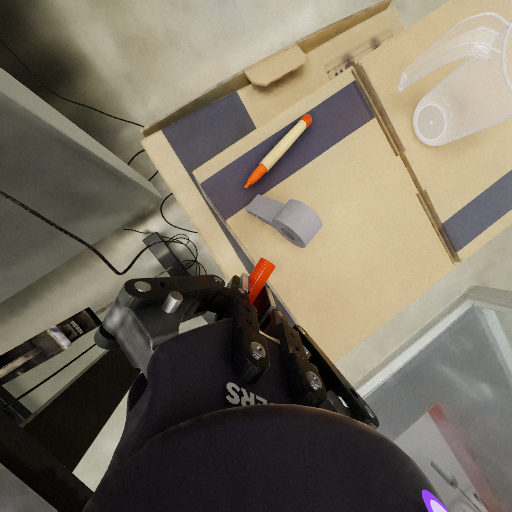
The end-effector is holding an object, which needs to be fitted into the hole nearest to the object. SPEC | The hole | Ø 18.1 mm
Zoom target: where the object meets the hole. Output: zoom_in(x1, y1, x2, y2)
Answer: zoom_in(200, 200, 300, 300)
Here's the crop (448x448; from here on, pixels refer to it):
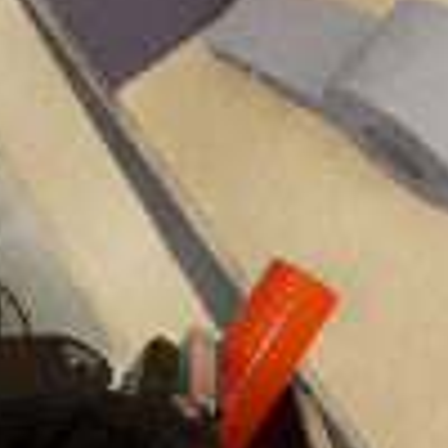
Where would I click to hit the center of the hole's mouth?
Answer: x=393, y=153
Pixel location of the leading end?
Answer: x=306, y=276
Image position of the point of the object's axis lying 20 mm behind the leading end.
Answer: x=256, y=357
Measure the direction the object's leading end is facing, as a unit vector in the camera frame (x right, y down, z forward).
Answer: [0.53, -0.84, 0.09]
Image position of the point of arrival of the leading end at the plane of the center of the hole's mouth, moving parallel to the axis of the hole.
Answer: x=405, y=161
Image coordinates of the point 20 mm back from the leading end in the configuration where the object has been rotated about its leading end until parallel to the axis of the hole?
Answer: x=245, y=348
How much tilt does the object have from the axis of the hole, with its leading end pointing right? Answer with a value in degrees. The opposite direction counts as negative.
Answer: -9
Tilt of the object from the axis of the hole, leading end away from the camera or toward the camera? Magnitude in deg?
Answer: away, 2°
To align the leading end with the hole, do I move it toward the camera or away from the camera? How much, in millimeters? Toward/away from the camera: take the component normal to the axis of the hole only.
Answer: Hard to tell from this view: somewhere between 3.0 mm toward and 13.0 mm away. I'd look again from closer, or from another side.
